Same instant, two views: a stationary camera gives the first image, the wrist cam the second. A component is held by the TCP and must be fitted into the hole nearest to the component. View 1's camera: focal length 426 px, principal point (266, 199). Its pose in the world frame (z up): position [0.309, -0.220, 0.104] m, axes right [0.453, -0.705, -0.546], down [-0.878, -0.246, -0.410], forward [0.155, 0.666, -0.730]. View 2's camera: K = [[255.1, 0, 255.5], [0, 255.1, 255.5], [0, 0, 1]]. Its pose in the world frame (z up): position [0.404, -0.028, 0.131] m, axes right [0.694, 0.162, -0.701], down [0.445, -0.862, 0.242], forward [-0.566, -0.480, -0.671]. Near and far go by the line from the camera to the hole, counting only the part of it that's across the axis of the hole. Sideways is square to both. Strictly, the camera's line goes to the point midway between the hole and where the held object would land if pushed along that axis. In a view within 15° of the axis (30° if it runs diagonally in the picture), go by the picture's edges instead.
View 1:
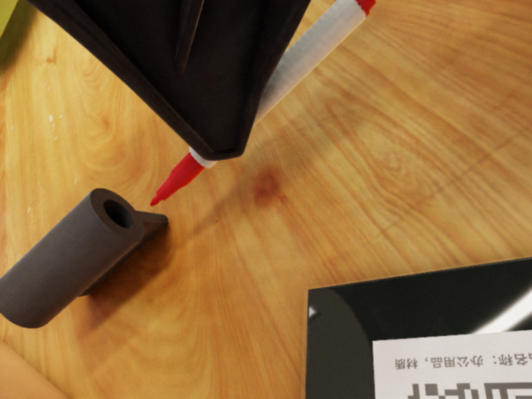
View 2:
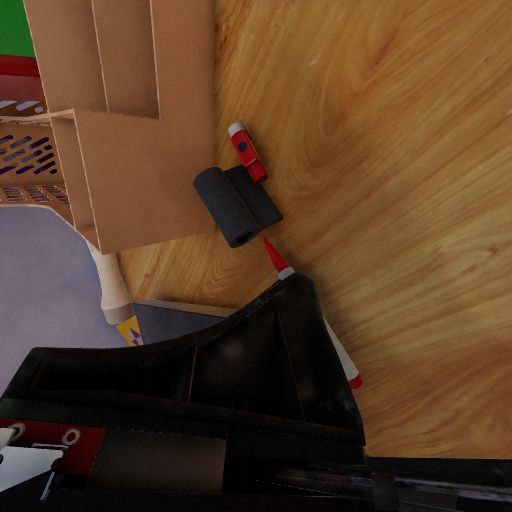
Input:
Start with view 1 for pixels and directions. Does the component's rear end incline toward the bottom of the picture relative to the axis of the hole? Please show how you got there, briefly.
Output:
Leading end at (151, 205)
50 mm back along its center line: (255, 103)
If it were straight, that would be at (259, 107)
The difference has a component of 5.3 px toward the top of the picture
At about 3.18 px/mm, that's 5.3 / 3.18 = 1.7 mm
Its rear end leans asin(1.7 / 50) = 2° that way, so its leading end points toward the bottom of the picture
So: No
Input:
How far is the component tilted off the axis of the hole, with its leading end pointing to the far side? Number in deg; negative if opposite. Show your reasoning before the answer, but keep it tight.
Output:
If it were straight, the component would be seen about 66° from end-on
It's seen about 66° from end-on
Its rear end leans 66 - 66 = 0°
So: 0
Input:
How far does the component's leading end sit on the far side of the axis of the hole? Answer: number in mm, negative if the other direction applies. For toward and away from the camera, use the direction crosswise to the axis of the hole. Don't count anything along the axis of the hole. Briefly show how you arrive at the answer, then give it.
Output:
View 1: leading end at (151, 205), hole at (118, 213)
View 2: leading end at (264, 238), hole at (245, 237)
Let g be the gap along the axis, d the offset away from view 1's camera, and s the offset downward in view 1
s ≈ 5.1 mm
In view 1 it looks 9.5 mm out along the axis: 0.89 g + 0.46 d - 0.01 s = 9.5
In view 2 it looks 9.8 mm across the axis (right is positive): 0.99 d + 0.15 s = 9.8
Solving: g = 6.0 mm, d = 9.1 mm
So: 9.1
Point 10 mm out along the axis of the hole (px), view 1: (140, 194)
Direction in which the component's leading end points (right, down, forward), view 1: [-0.72, 0.65, 0.22]
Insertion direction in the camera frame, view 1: [-0.75, 0.63, 0.20]
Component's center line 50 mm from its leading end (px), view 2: (308, 308)
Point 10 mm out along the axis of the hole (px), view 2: (253, 250)
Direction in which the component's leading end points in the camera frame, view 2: [-0.50, -0.82, 0.27]
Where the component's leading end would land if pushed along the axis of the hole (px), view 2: (259, 231)
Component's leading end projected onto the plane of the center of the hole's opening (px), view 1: (138, 216)
